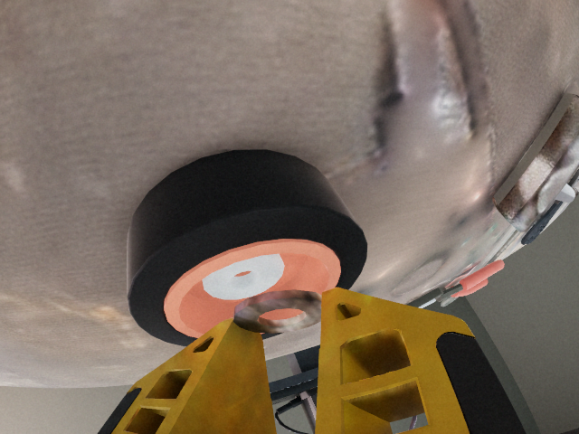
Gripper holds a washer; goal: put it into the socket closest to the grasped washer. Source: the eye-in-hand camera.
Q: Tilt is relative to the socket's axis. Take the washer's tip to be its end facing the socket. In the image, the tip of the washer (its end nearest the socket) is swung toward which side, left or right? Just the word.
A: right
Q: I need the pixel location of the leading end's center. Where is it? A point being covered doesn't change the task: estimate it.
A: (281, 311)
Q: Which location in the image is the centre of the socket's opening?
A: (256, 303)
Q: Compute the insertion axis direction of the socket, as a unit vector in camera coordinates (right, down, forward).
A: [-0.34, -0.70, 0.62]
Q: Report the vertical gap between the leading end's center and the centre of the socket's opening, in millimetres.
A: 4.1 mm
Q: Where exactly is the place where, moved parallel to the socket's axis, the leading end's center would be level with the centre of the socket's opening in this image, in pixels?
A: (276, 298)
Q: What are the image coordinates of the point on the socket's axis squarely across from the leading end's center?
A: (261, 316)
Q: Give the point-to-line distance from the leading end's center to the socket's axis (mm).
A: 5.6 mm
